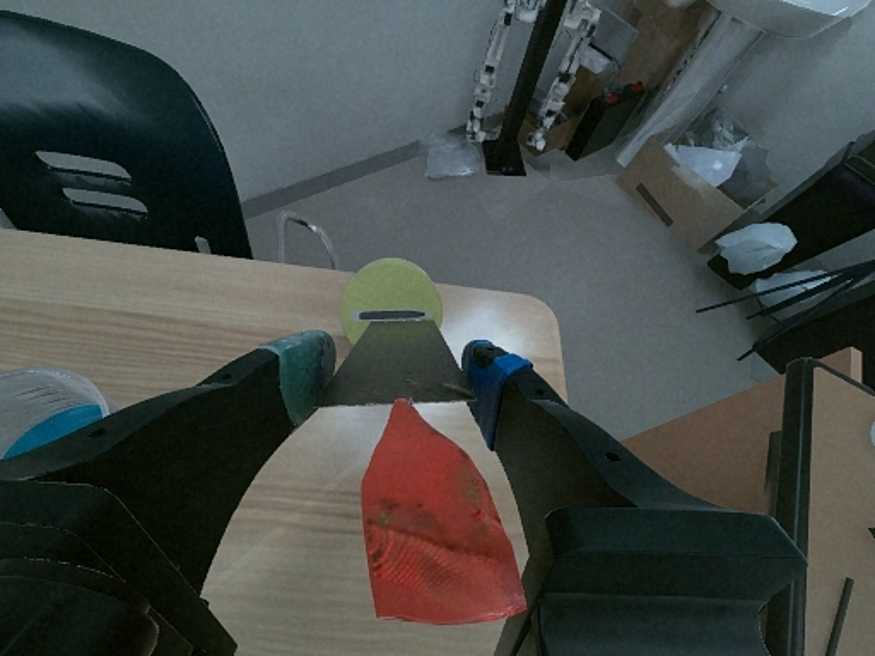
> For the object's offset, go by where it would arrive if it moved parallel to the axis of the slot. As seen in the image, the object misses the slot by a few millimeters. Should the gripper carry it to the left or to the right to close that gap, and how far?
To the left, 7.6 mm
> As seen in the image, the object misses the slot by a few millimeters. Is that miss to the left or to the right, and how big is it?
To the right, 7.6 mm
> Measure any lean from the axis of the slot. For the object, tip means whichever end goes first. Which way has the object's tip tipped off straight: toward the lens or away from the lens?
Away from the lens, by 8°.
